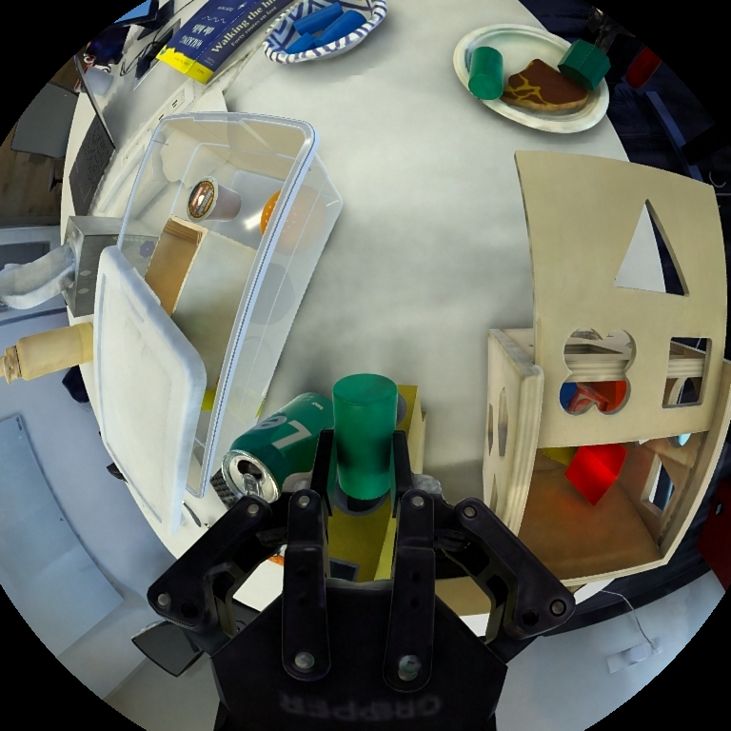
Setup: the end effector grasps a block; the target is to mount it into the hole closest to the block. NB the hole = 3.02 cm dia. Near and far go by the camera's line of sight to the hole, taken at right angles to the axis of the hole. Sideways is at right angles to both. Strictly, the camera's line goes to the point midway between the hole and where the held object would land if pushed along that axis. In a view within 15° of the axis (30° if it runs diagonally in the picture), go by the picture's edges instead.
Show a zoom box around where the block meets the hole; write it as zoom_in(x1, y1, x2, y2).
zoom_in(250, 340, 450, 540)
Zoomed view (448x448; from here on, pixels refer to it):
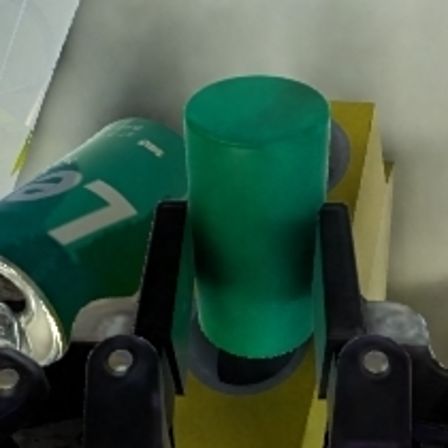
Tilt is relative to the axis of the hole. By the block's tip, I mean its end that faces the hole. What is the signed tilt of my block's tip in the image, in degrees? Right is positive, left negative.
-21°
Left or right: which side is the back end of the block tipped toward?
Right
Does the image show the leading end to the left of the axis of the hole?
no
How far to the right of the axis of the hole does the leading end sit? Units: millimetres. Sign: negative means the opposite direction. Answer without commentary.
5
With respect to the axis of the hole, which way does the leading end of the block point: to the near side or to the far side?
near side
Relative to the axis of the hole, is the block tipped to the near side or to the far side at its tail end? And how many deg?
14 deg to the far side
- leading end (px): (258, 315)
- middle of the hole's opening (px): (244, 331)
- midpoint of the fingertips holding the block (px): (252, 228)
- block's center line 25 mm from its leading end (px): (257, 239)
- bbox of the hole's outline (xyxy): [189, 280, 301, 385]
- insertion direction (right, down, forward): [0.22, 0.68, 0.70]
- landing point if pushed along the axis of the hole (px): (266, 328)
